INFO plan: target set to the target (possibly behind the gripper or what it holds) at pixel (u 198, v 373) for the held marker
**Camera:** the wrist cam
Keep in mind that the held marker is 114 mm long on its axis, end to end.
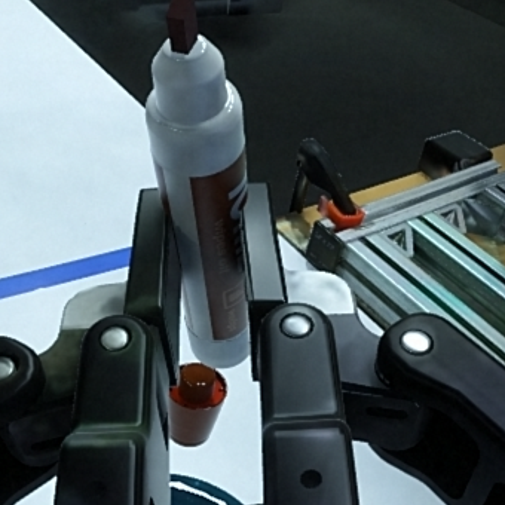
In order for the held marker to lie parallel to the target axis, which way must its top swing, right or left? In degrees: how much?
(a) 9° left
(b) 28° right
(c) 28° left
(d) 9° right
d

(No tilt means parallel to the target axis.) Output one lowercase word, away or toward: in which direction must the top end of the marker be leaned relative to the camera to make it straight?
away

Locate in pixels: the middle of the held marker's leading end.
(222, 340)

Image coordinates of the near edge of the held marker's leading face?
(218, 369)

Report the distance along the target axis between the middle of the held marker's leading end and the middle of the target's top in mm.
14.5 mm

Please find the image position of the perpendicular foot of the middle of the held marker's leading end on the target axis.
(204, 338)

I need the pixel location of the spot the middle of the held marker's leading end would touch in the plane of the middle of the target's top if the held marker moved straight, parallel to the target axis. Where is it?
(215, 374)

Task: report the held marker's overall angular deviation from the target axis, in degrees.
21°
